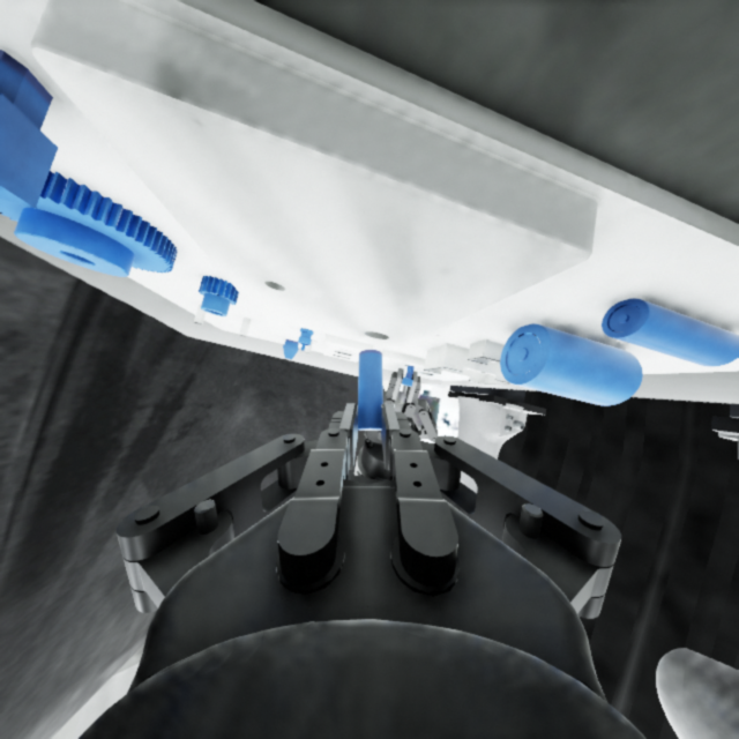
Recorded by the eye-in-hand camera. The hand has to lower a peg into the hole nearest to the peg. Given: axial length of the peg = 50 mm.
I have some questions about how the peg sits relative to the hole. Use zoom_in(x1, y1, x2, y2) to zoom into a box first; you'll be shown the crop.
zoom_in(300, 310, 430, 440)
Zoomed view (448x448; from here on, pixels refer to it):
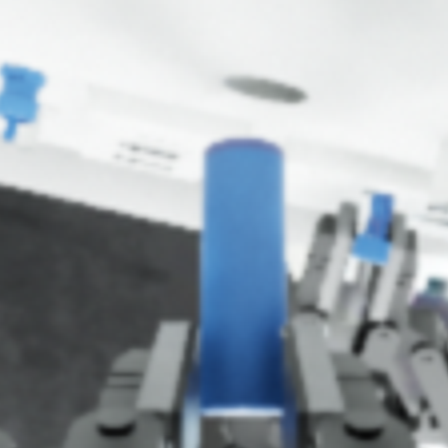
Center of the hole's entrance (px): [264, 90]
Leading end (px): [243, 151]
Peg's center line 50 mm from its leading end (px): [242, 411]
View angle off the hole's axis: 76°
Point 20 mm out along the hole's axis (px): [244, 190]
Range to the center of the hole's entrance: 16.9 cm
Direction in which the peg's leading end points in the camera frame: [0.00, -0.95, 0.30]
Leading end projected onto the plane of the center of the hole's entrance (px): [255, 92]
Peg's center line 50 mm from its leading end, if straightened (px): [191, 404]
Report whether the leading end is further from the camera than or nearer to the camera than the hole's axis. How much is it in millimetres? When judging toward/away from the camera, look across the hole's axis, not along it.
Hard to tell from this view: somewhere between 6.0 mm nearer and 8.0 mm further. I'd look again from closer, or from another side.
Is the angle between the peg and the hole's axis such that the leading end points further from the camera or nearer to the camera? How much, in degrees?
Further, 12°
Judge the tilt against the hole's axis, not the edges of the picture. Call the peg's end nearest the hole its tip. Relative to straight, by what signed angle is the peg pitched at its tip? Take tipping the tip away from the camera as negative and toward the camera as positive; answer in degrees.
-12°
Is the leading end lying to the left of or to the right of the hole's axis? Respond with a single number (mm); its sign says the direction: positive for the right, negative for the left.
-1.7
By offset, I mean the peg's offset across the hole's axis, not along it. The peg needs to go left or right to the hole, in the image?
Right
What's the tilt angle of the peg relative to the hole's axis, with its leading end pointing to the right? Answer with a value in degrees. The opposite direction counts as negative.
-11
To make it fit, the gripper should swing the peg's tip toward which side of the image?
Right
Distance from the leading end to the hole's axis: 3.6 mm
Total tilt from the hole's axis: 16°
